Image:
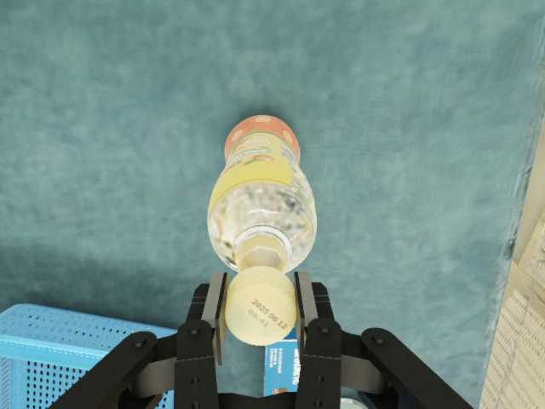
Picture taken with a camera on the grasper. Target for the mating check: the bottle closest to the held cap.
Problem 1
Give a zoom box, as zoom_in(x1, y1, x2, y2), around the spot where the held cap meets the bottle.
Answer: zoom_in(200, 210, 340, 350)
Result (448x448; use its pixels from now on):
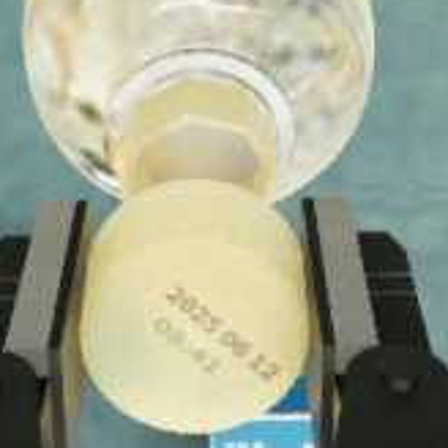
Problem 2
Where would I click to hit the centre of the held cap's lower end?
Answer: [195, 275]
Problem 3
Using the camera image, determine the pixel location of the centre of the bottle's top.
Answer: [199, 184]
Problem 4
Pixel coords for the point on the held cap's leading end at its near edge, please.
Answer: [195, 177]
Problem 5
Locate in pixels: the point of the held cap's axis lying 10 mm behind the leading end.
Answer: [195, 314]
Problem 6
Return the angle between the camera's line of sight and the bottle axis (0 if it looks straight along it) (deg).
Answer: 32°
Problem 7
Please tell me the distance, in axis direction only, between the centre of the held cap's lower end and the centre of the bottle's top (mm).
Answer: 24 mm
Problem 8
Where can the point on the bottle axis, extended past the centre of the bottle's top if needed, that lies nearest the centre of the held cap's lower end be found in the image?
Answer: [199, 273]
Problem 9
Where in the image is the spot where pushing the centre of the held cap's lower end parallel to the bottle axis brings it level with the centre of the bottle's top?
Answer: [196, 185]
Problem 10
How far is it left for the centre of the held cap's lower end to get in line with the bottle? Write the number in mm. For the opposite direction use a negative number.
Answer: -1
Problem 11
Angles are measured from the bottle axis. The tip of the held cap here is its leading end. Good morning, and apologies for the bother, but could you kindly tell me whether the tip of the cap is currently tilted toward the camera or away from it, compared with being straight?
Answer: Away
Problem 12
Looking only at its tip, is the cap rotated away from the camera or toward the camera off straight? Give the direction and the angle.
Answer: Away from the camera, 5°
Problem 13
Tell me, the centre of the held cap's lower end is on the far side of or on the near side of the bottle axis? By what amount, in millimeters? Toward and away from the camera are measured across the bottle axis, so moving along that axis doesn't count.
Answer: 0 mm
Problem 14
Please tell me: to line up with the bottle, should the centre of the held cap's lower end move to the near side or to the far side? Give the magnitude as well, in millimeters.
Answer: 0 mm
